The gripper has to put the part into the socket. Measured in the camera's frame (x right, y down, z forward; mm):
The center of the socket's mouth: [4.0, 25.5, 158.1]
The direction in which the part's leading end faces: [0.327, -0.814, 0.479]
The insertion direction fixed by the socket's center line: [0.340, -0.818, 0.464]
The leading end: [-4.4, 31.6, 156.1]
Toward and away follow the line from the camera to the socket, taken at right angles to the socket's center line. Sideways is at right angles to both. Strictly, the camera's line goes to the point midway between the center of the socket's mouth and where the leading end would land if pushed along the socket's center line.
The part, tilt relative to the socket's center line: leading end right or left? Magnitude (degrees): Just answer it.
Left, 1°
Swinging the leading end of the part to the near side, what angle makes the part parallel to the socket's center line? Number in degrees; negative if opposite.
1
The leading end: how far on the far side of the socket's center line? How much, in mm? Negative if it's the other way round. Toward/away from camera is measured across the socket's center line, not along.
1.9
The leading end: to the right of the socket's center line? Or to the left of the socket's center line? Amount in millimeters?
Left, 5.5 mm
